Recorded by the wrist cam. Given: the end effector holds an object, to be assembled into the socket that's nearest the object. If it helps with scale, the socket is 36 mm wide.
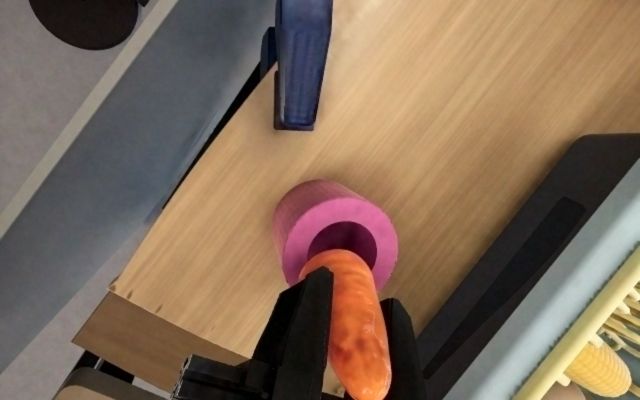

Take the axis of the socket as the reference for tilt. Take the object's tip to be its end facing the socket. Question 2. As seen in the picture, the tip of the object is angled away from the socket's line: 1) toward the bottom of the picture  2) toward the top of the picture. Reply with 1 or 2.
2
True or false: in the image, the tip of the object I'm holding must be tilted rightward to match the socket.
False
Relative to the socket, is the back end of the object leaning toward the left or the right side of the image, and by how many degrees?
Toward the left side, 4 degrees
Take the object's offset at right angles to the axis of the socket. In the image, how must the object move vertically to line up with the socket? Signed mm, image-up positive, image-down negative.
+4.4 mm
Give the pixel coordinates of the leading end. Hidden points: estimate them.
(332, 277)
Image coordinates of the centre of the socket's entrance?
(342, 256)
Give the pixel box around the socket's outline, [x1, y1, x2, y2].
[307, 221, 376, 290]
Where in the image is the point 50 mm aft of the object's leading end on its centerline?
(365, 373)
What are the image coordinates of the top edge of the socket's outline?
(343, 221)
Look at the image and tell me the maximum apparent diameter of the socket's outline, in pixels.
74 px
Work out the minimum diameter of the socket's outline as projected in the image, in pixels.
65 px
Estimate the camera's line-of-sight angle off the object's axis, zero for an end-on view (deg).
38 deg
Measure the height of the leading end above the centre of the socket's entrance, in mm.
12.1 mm
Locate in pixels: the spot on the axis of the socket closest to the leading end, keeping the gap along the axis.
(350, 266)
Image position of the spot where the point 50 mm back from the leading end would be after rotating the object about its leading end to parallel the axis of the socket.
(377, 350)
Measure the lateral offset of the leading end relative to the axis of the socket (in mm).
9.6 mm
